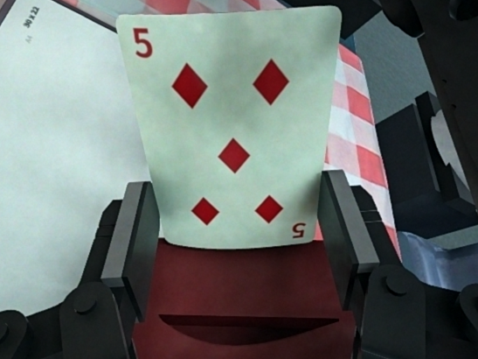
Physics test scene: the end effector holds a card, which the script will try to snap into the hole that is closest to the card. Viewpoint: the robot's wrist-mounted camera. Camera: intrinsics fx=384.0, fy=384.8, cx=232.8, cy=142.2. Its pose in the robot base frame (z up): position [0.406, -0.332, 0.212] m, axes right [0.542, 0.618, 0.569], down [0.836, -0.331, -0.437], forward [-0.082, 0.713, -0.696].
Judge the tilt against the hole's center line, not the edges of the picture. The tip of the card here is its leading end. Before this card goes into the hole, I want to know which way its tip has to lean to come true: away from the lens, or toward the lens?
Away from the lens
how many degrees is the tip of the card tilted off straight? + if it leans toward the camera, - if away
+15°
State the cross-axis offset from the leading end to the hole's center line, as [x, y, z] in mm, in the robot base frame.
[21.5, -18.5, 4.3]
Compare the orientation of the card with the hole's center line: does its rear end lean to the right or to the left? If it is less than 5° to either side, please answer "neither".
neither
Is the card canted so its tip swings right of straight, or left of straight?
Right
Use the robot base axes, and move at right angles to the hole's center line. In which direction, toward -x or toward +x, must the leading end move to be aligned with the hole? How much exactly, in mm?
+x, 21 mm
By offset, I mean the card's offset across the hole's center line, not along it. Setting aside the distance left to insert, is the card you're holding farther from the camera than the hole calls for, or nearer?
Farther
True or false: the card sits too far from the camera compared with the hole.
True
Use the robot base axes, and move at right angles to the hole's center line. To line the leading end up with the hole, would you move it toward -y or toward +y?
-y
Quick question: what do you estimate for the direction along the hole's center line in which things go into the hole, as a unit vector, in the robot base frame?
[0.47, 0.36, -0.81]
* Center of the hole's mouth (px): (247, 330)
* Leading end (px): (239, 245)
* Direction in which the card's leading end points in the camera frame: [0.04, 0.81, 0.59]
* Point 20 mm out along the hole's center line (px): (248, 314)
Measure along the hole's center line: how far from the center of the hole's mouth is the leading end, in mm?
Hard to tell when looking along the axis: probably 0 to 12 mm. A side view would settle it.
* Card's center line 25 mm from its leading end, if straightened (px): (238, 212)
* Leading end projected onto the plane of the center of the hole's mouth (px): (239, 249)
